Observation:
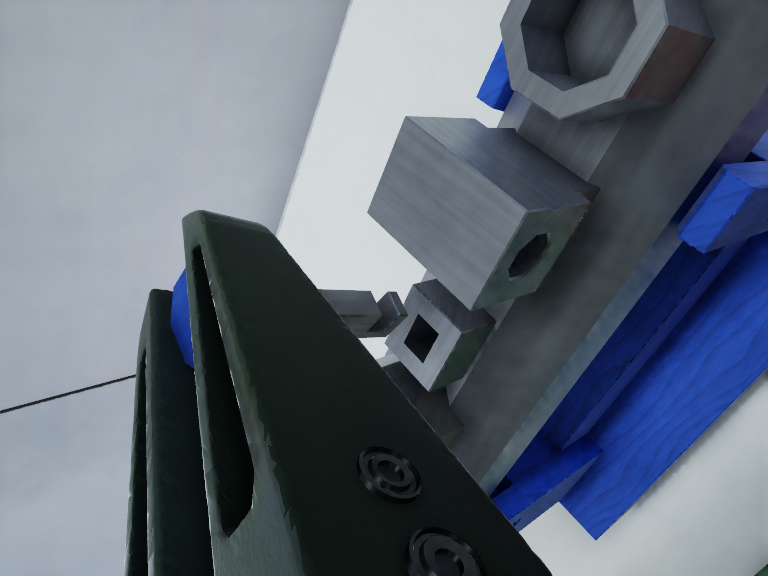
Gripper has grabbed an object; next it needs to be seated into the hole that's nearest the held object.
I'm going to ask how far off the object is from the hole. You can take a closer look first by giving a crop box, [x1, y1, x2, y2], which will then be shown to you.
[320, 180, 510, 370]
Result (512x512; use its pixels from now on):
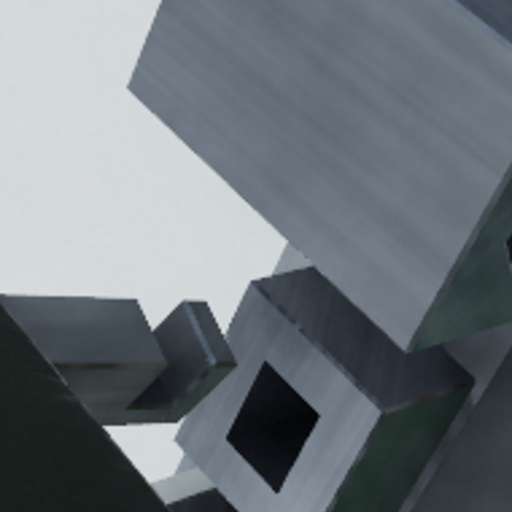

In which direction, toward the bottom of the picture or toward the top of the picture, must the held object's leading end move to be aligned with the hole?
Down

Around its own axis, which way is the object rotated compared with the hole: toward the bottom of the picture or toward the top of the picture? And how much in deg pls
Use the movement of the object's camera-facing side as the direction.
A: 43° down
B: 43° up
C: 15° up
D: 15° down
D

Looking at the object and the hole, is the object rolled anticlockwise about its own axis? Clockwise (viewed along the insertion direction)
No

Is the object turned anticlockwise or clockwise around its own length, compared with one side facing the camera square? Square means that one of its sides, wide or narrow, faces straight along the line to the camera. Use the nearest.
Anticlockwise

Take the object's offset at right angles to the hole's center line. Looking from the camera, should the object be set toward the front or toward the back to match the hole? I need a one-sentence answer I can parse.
It should be set toward the back.

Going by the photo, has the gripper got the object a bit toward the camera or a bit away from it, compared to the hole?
A bit toward the camera, 4 mm.

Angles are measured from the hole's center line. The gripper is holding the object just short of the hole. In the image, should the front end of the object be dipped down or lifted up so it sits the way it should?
up

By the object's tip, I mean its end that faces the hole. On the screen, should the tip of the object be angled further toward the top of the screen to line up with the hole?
Yes

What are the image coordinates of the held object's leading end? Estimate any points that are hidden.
[193, 362]

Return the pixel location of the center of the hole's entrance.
[271, 427]

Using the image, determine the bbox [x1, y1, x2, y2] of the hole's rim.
[224, 359, 321, 495]

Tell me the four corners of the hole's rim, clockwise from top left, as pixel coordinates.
[264, 359], [321, 415], [277, 495], [224, 438]

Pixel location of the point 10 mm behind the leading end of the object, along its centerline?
[89, 362]

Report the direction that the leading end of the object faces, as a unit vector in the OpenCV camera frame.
[0.73, 0.03, 0.68]

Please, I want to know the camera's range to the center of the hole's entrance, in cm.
13.2 cm

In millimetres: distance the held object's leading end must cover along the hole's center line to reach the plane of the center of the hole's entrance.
9 mm

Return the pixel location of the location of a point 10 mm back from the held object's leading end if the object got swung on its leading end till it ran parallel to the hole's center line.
[92, 389]
